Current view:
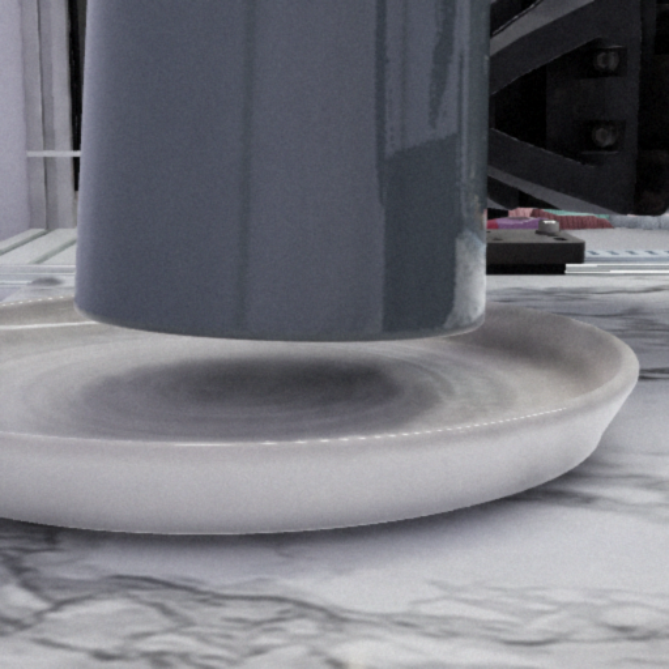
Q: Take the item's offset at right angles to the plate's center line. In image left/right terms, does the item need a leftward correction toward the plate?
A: Yes
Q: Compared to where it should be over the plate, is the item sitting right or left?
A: right
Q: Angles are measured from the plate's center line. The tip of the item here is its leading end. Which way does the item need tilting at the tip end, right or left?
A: Right
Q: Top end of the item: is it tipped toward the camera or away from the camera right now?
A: away
